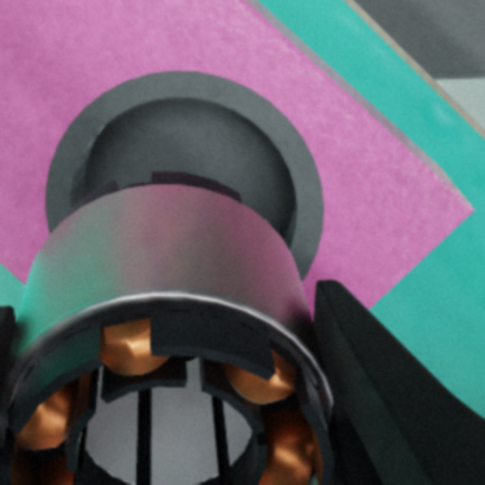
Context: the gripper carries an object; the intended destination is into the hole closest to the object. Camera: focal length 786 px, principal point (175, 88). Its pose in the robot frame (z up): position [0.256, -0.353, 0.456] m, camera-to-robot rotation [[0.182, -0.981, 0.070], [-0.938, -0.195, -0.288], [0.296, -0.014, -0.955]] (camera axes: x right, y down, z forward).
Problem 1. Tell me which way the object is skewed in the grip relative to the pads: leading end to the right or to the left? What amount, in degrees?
Left, 1°
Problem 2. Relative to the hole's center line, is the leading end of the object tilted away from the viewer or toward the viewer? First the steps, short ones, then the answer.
Leading end at (163, 277)
30 mm back along its center line: (166, 411)
If it were straight, that would be at (133, 367)
The difference has a component of 33.9 px away from the viewer
At about 6.81 px/mm, that's 33.9 / 6.81 = 5.0 mm
Its back end leans asin(5.0 / 30) = 10° that way, so its leading end points toward the viewer
=> Toward
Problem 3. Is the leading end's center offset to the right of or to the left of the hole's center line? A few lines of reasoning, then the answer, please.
Leading end at (163, 277), hole at (181, 209)
Gap along the axis ≈ 34.9 mm
Pushed straight in, it lands at (185, 211)
Its miss has a component of 4.0 px to the right
Scale that way ≈ 4.69 px/mm
Offset = 4.0 / 4.69 = 0.9 mm
=> Right
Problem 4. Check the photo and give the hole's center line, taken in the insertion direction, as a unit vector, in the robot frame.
[0.25, -0.36, -0.90]
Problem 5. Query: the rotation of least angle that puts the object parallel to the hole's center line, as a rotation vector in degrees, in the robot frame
[-10, 9, -7]
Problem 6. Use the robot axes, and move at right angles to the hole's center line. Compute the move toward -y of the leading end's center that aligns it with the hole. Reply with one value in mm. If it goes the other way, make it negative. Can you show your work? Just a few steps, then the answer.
Move to the right ≈ -0.8 mm, along [-0.14, -0.93, 0.33]
Move away from the viewer ≈ -0.3 mm, along [-0.96, 0.05, -0.29]
y: -0.8 × -0.93 + -0.3 × 0.05 = 0.7 mm
=> -0.7
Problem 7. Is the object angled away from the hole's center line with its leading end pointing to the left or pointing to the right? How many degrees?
Left, 11°
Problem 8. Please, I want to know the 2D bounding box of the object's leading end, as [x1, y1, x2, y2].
[43, 171, 282, 371]
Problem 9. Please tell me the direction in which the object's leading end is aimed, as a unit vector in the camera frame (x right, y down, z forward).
[-0.02, -0.38, 0.93]
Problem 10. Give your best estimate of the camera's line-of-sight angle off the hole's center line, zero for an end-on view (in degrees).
19°
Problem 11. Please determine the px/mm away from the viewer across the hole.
4.5
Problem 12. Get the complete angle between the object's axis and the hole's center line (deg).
15°
